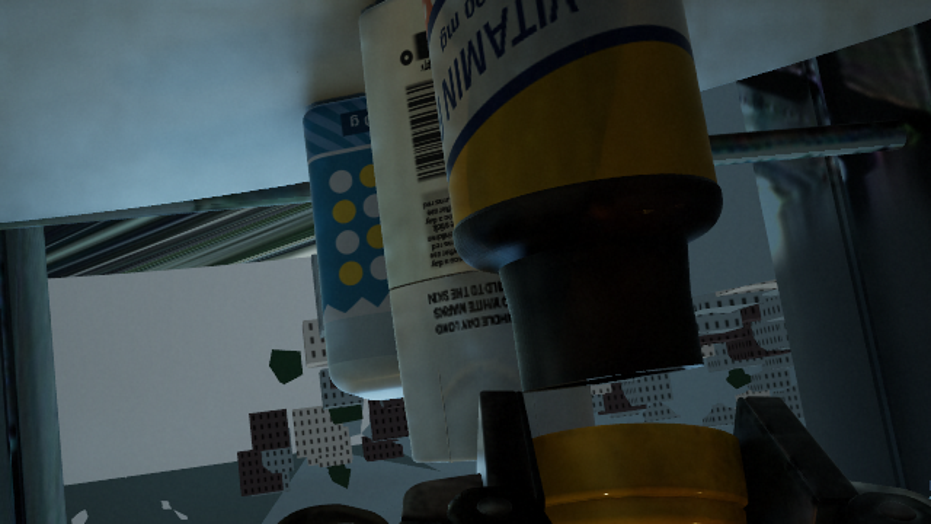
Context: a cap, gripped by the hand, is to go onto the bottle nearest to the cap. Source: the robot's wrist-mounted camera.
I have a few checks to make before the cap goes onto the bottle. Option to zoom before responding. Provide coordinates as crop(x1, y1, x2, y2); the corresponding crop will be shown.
crop(420, 144, 800, 524)
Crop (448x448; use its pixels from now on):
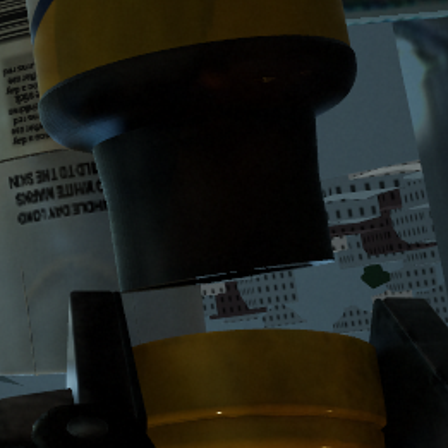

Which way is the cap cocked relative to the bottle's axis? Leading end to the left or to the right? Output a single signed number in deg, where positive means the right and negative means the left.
4

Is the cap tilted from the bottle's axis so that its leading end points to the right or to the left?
Right

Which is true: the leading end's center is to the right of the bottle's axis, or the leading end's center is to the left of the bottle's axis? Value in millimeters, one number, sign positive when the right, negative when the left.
-0.6

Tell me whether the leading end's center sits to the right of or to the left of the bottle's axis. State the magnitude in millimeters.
Left, 0.6 mm
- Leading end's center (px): [236, 364]

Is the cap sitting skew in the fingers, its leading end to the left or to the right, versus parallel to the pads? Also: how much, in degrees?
Left, 2°
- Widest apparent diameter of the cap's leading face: 279 px
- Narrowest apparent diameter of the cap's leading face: 63 px
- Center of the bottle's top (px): [226, 277]
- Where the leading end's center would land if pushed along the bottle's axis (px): [222, 278]
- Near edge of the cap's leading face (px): [233, 329]

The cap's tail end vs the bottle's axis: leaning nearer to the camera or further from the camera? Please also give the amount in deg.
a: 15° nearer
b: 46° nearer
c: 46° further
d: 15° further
a

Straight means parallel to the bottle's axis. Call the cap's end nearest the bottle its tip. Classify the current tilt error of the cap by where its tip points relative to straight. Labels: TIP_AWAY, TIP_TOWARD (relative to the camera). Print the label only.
TIP_AWAY
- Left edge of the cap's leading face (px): [100, 373]
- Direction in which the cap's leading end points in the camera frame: [-0.02, -0.91, 0.41]
